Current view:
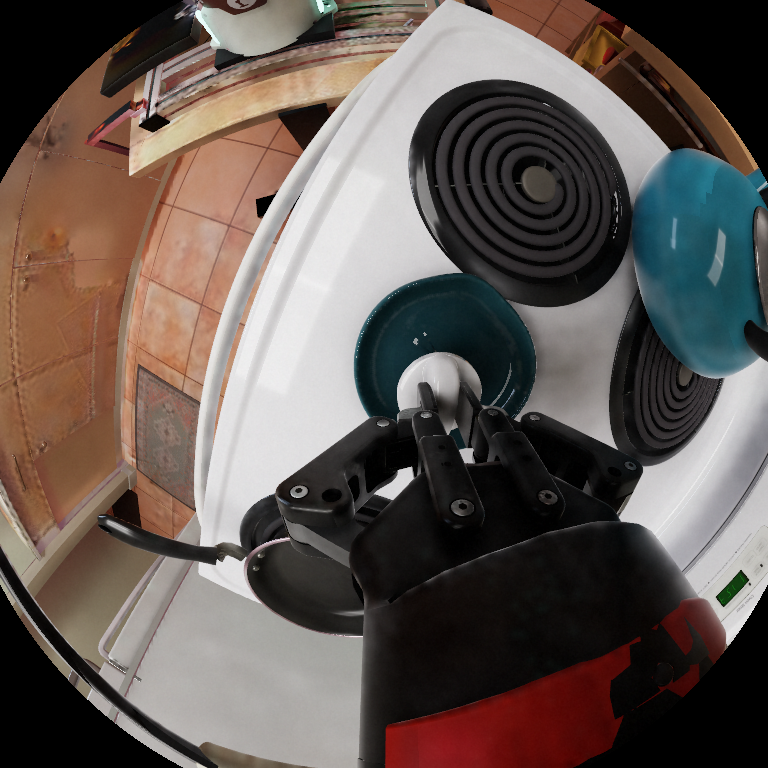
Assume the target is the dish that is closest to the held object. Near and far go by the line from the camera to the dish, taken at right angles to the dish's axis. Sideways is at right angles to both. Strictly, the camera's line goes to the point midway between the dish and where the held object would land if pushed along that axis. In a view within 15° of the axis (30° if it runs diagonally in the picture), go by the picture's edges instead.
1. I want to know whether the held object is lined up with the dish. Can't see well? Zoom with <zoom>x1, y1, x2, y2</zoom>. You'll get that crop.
<zoom>290, 210, 640, 560</zoom>
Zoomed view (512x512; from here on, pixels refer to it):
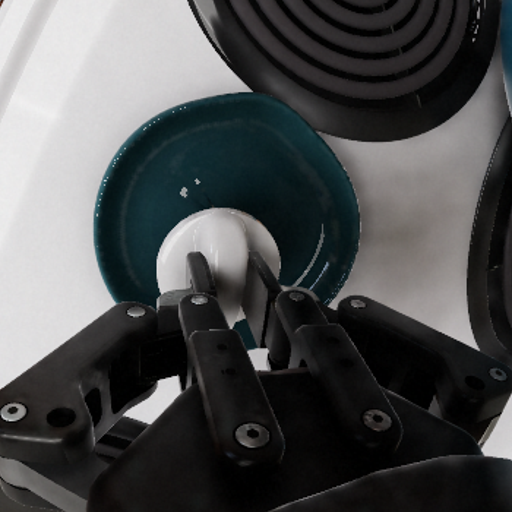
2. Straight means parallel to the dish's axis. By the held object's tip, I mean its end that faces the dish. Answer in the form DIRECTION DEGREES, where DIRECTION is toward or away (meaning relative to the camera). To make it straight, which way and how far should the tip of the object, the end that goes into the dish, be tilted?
away 4
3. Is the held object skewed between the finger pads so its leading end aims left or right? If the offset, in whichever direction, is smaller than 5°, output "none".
none
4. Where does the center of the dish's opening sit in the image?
(234,237)
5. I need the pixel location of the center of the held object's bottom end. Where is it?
(217,266)
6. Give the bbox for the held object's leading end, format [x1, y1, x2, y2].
[156, 207, 276, 319]
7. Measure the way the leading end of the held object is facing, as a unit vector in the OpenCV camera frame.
[-0.01, -0.39, 0.92]
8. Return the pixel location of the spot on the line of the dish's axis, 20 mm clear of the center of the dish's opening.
(244,251)
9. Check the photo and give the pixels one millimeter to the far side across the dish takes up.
2.1
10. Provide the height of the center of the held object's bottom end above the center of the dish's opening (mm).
21.2
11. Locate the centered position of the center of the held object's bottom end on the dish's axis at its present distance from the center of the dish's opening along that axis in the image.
(244,252)
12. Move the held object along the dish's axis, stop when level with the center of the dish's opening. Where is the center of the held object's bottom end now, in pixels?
(210,249)
